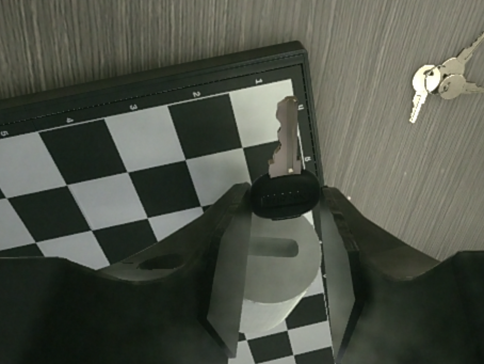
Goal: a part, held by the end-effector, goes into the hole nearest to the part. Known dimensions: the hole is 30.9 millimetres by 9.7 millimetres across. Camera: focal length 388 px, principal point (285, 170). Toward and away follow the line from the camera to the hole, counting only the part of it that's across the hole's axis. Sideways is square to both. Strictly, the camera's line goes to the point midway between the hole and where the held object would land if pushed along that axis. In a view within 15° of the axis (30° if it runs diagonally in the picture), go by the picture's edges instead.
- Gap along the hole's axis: 30 mm
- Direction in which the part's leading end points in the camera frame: [0.00, 0.59, 0.81]
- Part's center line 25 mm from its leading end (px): (285, 179)
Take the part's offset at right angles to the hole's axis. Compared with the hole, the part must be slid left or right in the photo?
Left
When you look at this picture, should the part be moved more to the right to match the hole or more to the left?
left
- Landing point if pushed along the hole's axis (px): (270, 246)
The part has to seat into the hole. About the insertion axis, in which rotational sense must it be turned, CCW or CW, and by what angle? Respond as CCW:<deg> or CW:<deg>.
CW:7
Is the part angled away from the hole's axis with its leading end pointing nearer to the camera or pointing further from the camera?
Further
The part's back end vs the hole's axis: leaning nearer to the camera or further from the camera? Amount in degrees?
5 degrees nearer
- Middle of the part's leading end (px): (285, 214)
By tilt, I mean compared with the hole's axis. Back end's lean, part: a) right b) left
b
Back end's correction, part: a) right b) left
a
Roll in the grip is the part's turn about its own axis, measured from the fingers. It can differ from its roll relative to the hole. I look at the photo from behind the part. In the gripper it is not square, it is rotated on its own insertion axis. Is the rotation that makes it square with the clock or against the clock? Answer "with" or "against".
with
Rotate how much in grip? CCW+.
-9°
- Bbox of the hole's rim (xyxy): [233, 235, 298, 257]
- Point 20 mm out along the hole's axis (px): (275, 226)
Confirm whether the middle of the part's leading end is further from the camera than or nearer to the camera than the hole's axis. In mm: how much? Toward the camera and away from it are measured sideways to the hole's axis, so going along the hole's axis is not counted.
1 mm further
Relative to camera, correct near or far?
Near
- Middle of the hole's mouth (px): (266, 246)
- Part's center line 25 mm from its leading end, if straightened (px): (300, 179)
